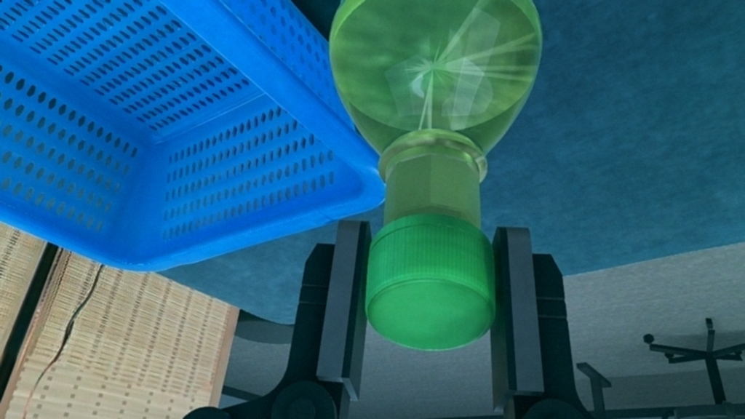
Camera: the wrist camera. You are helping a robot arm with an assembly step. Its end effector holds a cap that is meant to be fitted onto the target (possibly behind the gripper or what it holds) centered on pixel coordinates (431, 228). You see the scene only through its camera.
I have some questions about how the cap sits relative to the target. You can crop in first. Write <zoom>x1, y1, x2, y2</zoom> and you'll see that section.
<zoom>320, 140, 550, 370</zoom>
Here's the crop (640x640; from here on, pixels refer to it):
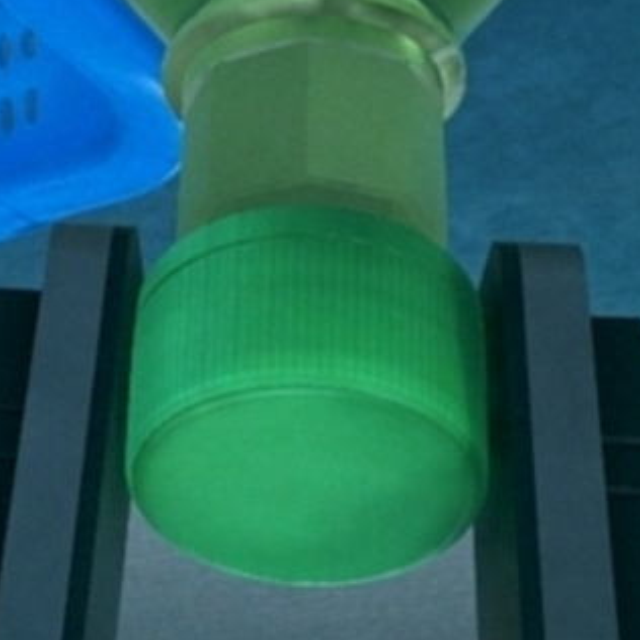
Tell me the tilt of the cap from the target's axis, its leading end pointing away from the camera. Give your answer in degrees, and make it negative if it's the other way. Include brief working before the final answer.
If it were straight, the cap would be seen about 65° from end-on
It's seen about 49° from end-on
Its tail end leans 65 - 49 = 16° nearer to the camera, so its leading end points further from the camera
Final answer: +16
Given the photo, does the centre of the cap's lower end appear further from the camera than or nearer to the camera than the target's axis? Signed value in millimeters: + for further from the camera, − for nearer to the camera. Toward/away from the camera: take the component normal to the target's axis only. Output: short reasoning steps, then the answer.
Leading end at (307, 324), target at (309, 245)
Gap along the axis ≈ 9.5 mm
Pushed straight on, it lands at (308, 230)
Its miss has a component of 14.7 px nearer to the camera
Scale that way ≈ 5.14 px/mm
Offset = 14.7 / 5.14 = 2.9 mm
Final answer: -2.9
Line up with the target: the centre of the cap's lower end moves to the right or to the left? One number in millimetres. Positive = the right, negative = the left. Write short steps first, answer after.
Leading end at (307, 324), target at (309, 245)
Gap along the axis ≈ 9.5 mm
Pushed straight on, it lands at (308, 230)
Its miss has a component of 1.1 px to the left
Scale that way ≈ 10.79 px/mm
Offset = 1.1 / 10.79 = 0.1 mm
Final answer: +0.1
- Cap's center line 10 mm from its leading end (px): (305, 413)
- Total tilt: 15 deg
